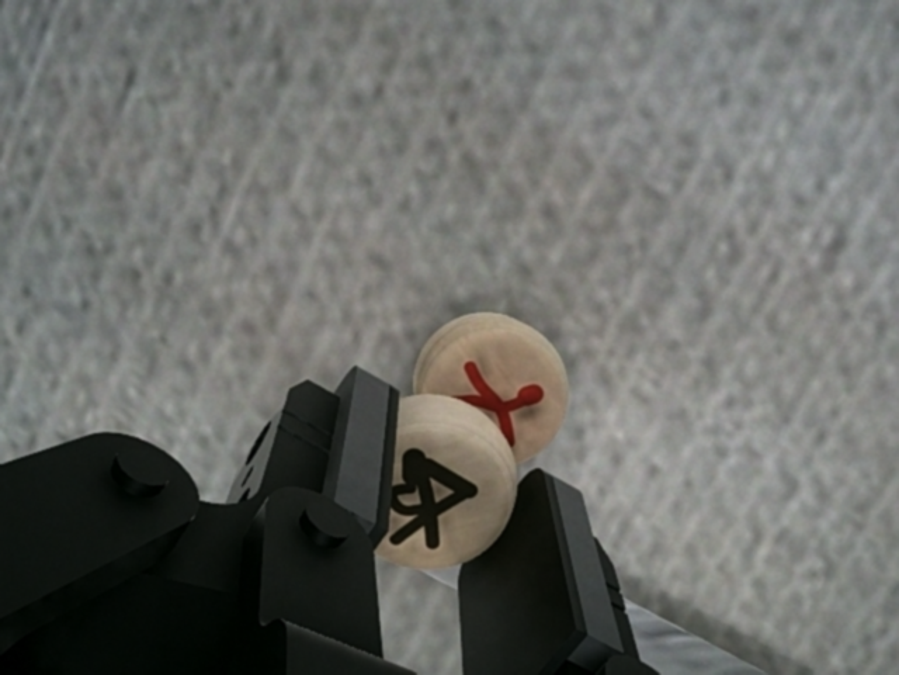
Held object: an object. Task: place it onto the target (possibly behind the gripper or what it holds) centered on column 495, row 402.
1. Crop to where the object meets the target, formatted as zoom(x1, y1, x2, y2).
zoom(230, 250, 640, 660)
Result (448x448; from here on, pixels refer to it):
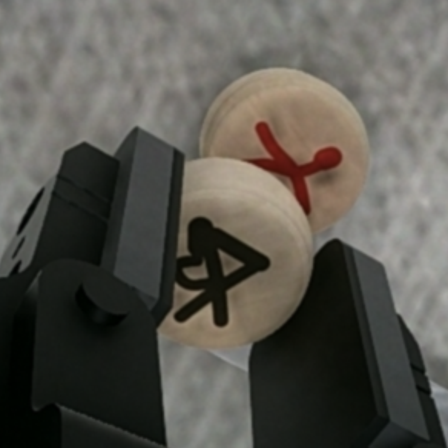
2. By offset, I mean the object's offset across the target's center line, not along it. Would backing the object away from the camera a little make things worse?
Yes
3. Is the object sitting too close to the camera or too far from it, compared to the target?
Too far
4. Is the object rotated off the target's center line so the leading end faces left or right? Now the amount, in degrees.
right, 2 degrees
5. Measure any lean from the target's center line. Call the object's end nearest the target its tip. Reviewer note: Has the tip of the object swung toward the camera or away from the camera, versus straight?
The tip has swung 11° toward the camera.
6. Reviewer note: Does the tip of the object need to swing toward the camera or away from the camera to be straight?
The tip needs to swing 11° away from the camera.
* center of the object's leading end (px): (216, 231)
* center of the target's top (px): (289, 166)
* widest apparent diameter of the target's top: 158 px
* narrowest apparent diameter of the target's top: 151 px
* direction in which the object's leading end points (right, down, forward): [-0.02, -0.40, 0.92]
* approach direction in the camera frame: [-0.03, -0.22, 0.98]
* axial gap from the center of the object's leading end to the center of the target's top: 15.3 mm
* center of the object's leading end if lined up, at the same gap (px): (297, 198)
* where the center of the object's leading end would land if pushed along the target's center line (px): (214, 197)
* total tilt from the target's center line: 11 degrees
